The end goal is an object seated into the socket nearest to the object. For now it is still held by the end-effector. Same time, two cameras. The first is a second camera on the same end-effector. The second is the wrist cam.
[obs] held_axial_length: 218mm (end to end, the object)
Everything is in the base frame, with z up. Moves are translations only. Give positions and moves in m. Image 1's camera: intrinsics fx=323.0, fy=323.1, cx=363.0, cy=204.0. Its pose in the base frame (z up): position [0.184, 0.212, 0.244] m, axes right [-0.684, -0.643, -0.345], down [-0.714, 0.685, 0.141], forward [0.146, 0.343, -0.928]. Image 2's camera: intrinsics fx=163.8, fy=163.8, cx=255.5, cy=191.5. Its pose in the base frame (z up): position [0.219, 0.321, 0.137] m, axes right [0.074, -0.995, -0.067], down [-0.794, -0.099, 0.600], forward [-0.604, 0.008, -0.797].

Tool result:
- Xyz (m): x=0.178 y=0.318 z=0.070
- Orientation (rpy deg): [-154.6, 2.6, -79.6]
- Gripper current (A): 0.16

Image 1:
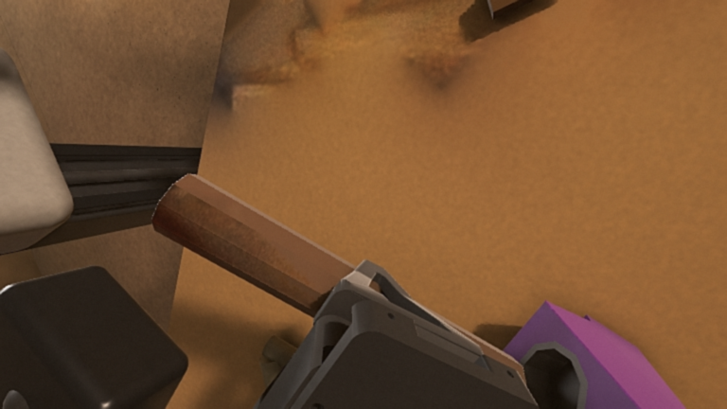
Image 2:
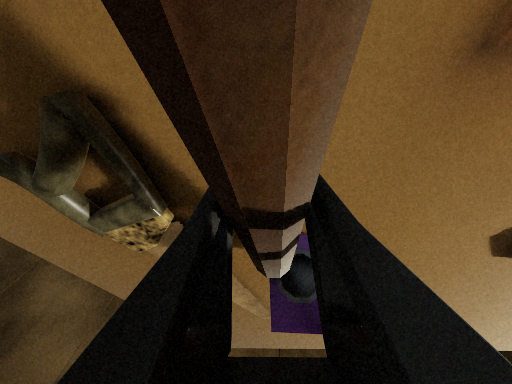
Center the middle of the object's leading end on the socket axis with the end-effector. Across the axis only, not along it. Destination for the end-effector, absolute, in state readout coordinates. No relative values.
x=0.177 y=0.294 z=0.083

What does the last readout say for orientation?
[-154.6, 2.6, -79.6]
